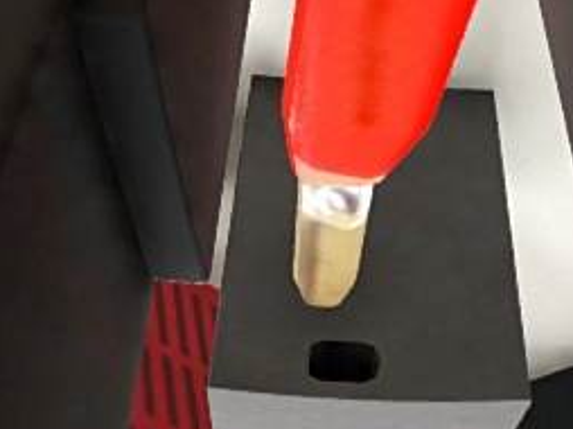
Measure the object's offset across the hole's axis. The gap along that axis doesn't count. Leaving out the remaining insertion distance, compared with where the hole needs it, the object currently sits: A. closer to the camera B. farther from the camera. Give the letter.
B
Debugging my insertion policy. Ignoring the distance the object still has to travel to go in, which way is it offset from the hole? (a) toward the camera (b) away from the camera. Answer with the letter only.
b
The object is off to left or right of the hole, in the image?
Left
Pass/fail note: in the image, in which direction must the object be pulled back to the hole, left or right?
Right
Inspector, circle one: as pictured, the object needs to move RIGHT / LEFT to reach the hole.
Right
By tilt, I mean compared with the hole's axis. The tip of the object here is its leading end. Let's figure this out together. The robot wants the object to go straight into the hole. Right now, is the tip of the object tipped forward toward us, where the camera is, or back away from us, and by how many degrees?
Back away from us, 4.7 degrees.
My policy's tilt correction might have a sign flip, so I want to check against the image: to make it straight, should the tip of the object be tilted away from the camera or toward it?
The tip should be tilted toward the camera.
